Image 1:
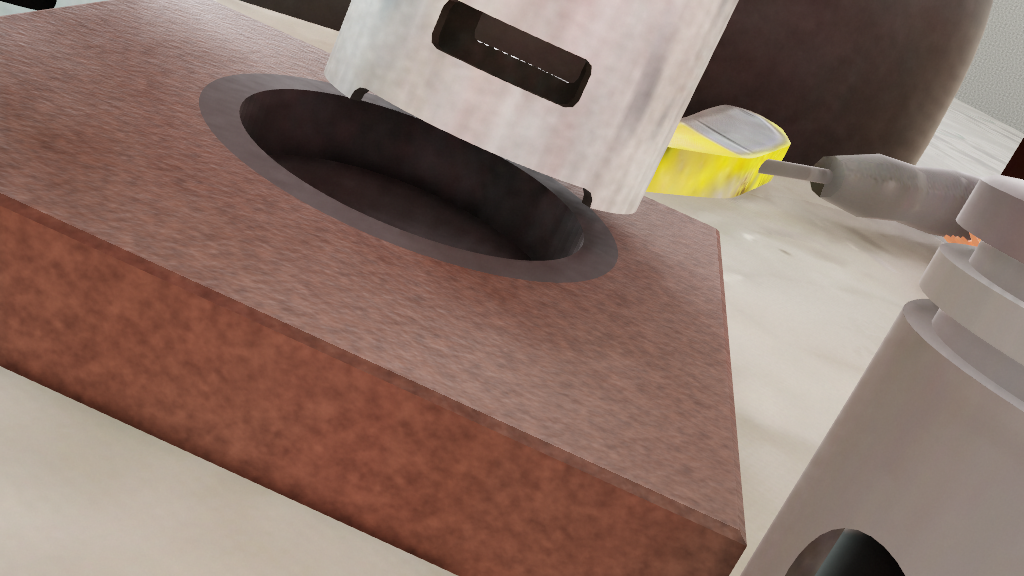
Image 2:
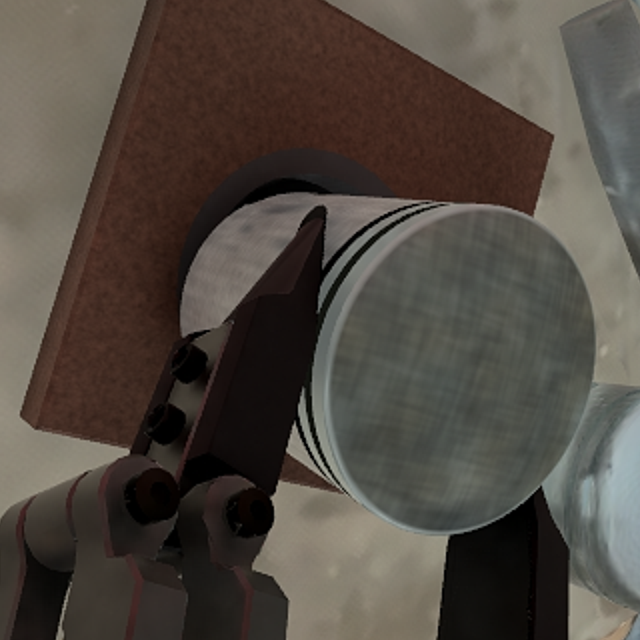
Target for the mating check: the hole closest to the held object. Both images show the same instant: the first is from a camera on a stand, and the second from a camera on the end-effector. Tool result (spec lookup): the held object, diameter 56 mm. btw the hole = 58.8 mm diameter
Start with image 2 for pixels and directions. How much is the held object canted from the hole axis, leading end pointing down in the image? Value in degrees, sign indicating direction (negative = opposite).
-6
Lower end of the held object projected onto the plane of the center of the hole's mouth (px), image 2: (280, 310)
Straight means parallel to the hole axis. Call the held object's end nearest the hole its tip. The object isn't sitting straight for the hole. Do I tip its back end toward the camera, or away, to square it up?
Away
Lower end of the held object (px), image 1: (483, 138)
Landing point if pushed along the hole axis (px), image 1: (467, 177)
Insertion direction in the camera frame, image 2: [-0.52, -0.08, 0.85]
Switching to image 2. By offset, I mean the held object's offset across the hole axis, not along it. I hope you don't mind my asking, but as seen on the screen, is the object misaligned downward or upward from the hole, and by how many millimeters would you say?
Downward, 5.0 mm
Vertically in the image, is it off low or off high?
Low
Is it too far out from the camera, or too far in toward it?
Too far in toward the camera, 8.6 mm.
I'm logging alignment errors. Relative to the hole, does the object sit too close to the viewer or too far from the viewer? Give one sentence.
It sits too close to the viewer.
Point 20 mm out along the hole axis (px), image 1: (463, 54)
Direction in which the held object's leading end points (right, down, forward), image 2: [-0.48, -0.18, 0.86]
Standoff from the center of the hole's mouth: 7.3 mm
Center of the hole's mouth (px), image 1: (418, 168)
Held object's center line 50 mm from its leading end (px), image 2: (410, 353)
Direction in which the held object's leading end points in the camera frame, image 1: [-0.41, 0.88, 0.25]
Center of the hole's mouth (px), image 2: (312, 292)
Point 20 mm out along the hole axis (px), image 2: (355, 295)
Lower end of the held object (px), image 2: (294, 312)
